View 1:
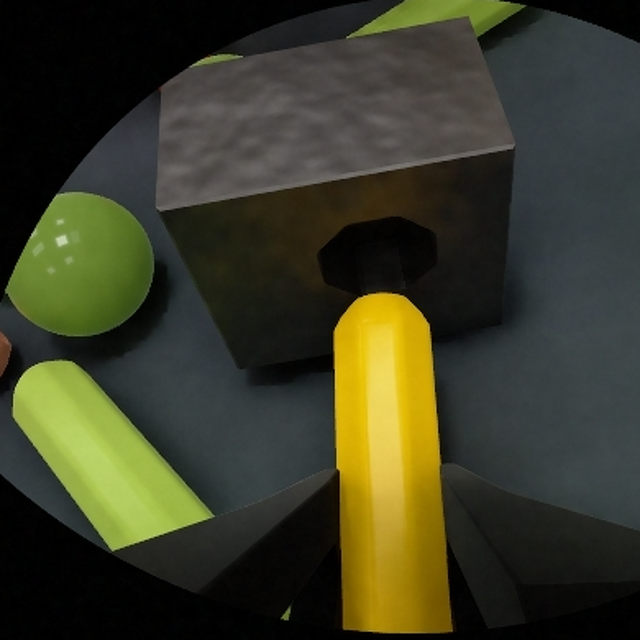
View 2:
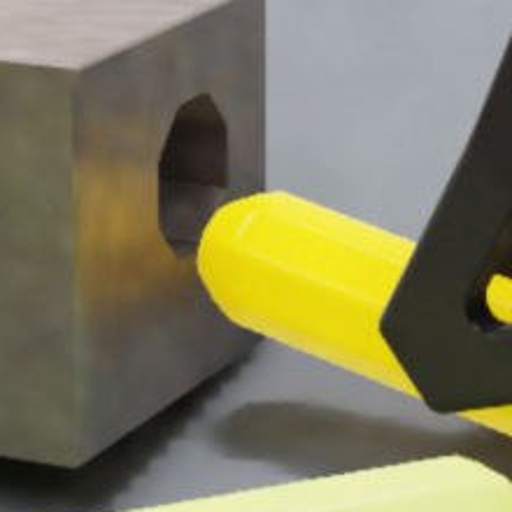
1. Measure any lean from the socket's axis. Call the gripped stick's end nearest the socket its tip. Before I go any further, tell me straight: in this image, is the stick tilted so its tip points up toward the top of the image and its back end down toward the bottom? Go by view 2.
Yes
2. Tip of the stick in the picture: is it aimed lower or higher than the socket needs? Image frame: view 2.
higher
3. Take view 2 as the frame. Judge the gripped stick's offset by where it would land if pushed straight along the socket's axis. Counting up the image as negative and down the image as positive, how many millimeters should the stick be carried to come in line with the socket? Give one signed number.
-8.4 mm
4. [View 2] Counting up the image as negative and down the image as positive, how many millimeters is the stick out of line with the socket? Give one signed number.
+8.4 mm
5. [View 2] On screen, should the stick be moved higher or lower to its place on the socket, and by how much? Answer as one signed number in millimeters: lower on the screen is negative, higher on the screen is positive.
+8.4 mm
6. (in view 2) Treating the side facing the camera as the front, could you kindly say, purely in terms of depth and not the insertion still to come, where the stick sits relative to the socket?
Behind it
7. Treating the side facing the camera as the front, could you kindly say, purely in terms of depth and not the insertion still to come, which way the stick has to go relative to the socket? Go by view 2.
Toward the front
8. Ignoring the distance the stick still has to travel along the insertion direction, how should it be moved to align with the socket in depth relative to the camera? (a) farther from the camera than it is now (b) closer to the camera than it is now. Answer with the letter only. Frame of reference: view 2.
b
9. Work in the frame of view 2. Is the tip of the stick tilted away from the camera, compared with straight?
Yes
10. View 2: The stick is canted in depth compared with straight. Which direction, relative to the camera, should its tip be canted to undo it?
Toward the camera
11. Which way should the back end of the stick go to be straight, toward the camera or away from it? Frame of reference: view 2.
Away from the camera, by 3°.
